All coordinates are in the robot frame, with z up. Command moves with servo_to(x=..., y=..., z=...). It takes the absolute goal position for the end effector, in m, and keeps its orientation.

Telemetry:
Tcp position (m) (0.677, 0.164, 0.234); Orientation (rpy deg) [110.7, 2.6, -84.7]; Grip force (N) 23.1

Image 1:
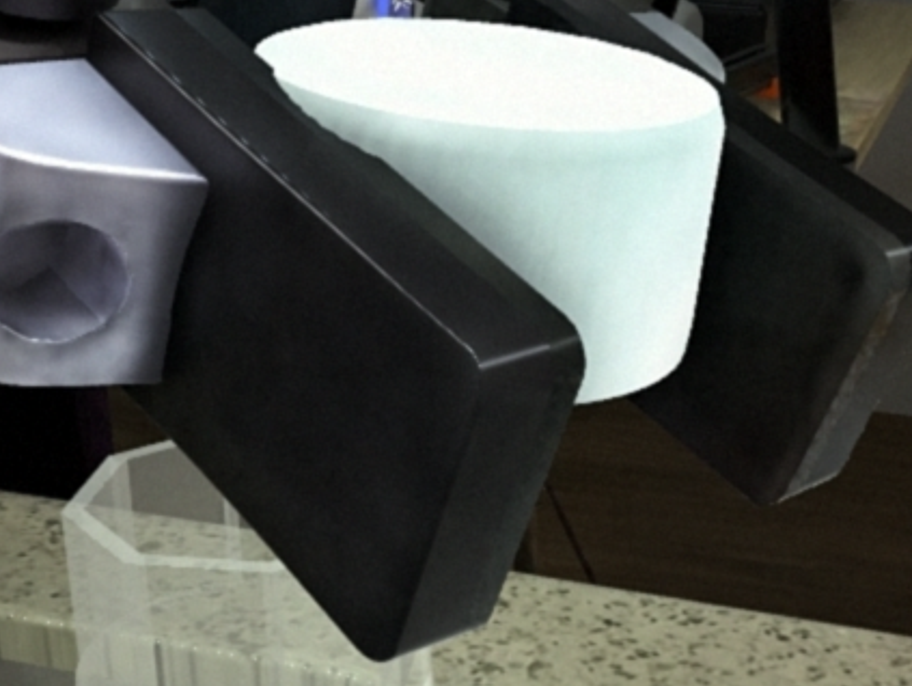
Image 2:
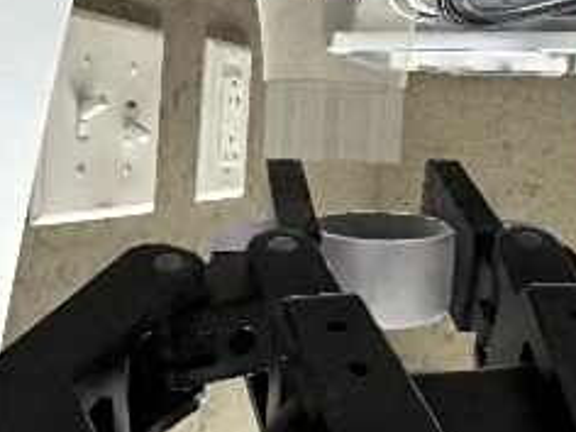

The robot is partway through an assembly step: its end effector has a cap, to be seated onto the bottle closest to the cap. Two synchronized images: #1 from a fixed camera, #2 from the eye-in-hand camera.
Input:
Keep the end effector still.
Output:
servo_to(x=0.677, y=0.164, z=0.234)
